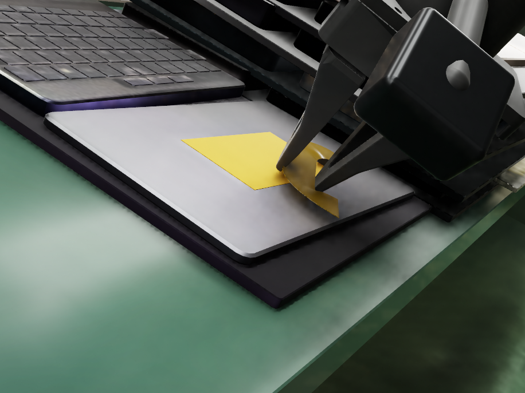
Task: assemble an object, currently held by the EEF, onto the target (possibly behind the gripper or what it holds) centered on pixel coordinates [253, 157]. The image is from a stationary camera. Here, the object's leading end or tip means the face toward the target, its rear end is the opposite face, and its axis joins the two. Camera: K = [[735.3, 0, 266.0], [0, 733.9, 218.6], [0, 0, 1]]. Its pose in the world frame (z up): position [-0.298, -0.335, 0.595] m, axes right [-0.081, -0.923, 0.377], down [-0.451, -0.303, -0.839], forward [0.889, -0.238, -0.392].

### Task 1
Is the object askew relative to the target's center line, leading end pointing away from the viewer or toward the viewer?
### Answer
toward

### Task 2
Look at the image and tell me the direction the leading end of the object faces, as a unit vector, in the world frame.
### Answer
[-0.02, 0.11, -0.99]

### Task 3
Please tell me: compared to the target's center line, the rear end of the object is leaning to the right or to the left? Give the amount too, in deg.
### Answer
right, 6°

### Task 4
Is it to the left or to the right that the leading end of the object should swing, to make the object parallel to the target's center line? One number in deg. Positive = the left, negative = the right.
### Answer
-6

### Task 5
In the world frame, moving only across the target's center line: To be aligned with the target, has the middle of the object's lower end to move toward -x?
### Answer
no

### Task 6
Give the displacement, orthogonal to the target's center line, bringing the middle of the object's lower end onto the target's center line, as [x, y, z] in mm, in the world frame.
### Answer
[4.6, 27.6, 0.0]

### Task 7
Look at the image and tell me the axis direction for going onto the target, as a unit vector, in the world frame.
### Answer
[0.00, 0.00, -1.00]
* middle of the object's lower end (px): (306, 170)
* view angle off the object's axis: 75°
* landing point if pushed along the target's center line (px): (302, 178)
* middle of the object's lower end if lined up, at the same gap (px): (256, 150)
